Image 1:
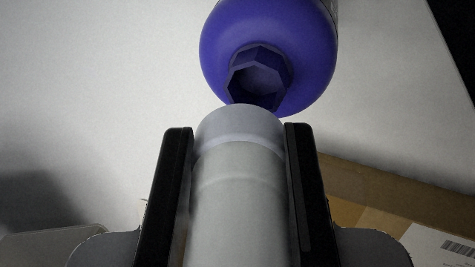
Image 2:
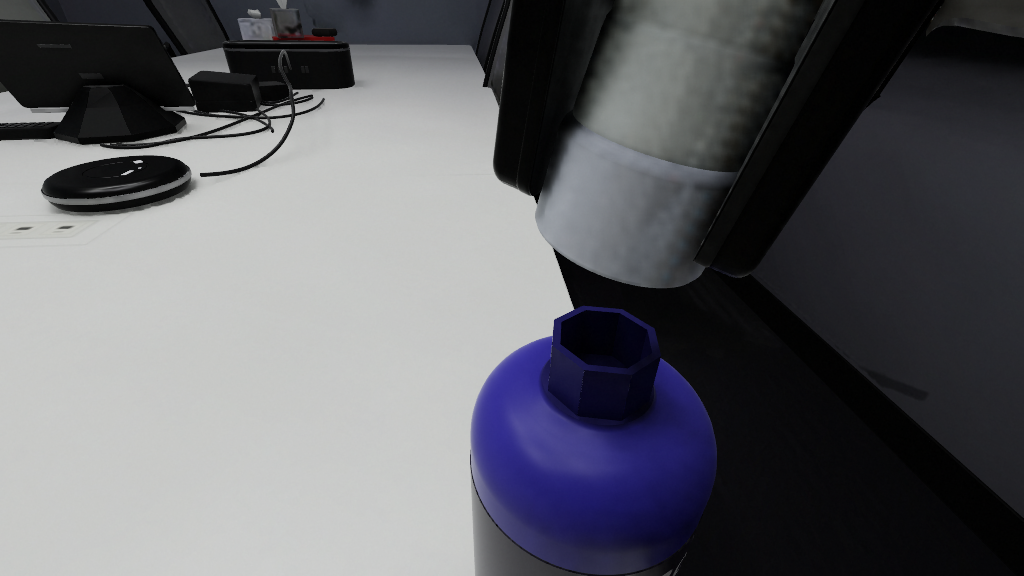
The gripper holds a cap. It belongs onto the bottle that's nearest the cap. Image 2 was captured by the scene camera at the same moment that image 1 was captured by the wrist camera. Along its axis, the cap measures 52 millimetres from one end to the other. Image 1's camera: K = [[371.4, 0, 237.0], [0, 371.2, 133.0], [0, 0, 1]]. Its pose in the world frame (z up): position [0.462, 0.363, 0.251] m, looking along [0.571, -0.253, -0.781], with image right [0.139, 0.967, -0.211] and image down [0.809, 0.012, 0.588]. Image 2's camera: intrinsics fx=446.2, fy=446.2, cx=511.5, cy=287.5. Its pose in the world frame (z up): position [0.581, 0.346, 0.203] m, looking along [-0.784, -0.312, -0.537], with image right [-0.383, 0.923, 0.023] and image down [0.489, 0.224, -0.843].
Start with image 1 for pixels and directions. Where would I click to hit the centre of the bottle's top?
(254,90)
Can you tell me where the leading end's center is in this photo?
(241,143)
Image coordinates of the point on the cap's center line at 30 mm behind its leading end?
(238,228)
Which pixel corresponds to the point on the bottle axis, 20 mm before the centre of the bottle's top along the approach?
(240,128)
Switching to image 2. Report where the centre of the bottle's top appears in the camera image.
(604,337)
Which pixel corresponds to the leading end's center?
(617,238)
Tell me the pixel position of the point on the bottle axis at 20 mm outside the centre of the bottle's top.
(622,235)
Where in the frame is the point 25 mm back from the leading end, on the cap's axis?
(693,49)
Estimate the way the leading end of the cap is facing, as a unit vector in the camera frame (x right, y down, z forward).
[-0.21, 0.80, 0.56]
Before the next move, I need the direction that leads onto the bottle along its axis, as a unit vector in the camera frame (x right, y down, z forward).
[-0.02, 0.84, 0.54]
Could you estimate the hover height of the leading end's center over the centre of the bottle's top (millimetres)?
21.3 mm
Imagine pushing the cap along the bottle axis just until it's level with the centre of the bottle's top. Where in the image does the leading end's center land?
(598,350)
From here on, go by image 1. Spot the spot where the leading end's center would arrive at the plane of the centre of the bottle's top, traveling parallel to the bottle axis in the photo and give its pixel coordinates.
(254,101)
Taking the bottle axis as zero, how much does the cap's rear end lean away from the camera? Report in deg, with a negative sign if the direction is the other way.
-6
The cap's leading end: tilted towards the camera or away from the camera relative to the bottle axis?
away
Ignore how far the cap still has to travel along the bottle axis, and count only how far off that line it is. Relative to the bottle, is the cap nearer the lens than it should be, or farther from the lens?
Farther
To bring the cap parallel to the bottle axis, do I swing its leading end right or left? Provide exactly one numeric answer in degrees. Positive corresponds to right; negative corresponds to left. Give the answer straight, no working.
10
